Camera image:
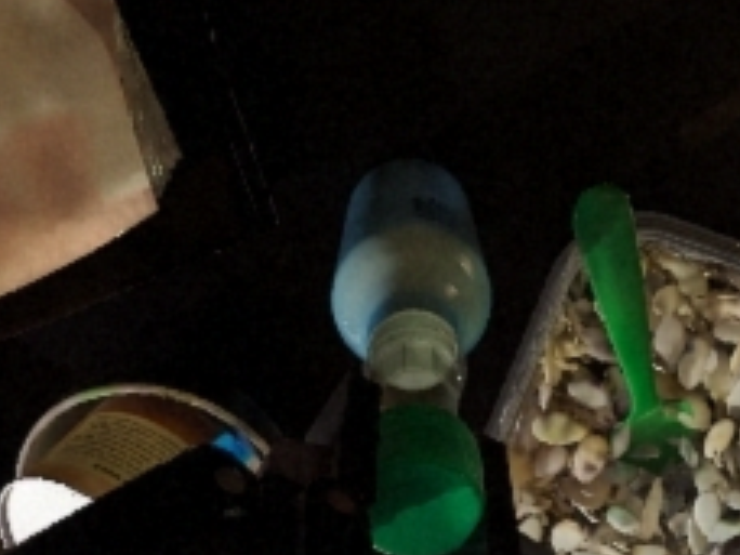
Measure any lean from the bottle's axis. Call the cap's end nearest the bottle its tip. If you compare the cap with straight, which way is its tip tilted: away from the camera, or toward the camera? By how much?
Toward the camera, 4.6 degrees
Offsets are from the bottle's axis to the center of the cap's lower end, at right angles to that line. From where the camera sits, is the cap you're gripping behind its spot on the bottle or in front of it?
In front
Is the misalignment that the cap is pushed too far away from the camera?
No
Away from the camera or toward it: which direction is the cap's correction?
Away from the camera.
